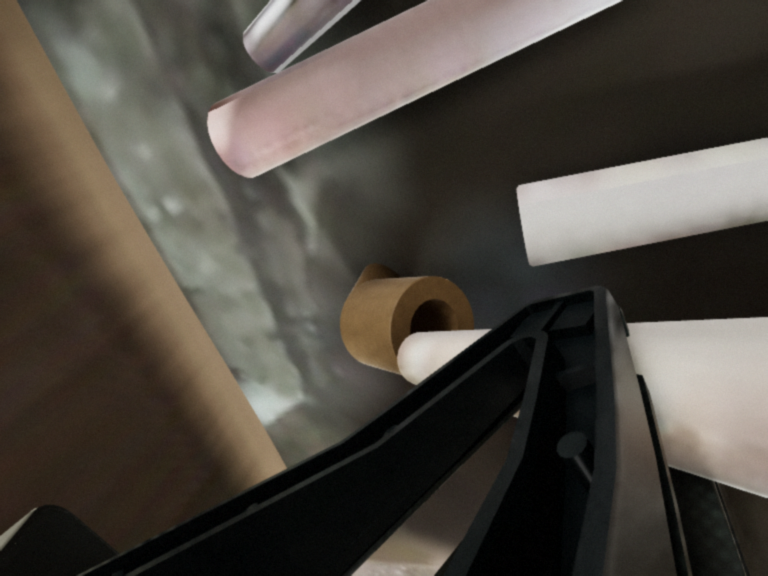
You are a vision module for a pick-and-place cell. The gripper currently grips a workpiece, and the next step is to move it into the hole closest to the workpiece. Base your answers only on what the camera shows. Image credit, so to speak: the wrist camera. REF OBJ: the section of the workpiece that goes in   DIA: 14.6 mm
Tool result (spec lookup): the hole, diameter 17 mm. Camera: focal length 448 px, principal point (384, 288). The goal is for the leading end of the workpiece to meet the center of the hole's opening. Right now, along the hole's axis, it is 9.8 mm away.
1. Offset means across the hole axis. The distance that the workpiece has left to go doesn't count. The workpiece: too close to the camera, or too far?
Too close

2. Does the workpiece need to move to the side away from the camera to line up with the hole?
Yes

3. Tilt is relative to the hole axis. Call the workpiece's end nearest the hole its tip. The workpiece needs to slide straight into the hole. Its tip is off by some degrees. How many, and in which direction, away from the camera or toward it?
7 degrees, away from the camera.

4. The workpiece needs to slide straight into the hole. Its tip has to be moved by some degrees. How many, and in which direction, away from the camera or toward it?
7 degrees, toward the camera.

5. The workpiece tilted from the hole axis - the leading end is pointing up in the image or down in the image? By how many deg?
Down, 3 degrees

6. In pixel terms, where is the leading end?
(419, 358)

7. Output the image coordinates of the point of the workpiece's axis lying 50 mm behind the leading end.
(577, 379)

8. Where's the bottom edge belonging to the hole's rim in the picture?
(430, 358)

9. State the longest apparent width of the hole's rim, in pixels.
60 px

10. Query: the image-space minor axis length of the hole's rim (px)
48 px

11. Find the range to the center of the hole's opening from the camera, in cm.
13.0 cm

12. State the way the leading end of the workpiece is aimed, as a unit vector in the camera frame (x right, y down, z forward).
[-0.41, 0.08, 0.91]

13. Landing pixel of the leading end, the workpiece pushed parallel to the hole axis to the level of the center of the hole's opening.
(398, 353)

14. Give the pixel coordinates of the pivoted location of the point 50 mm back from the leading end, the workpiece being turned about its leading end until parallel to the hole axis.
(603, 397)
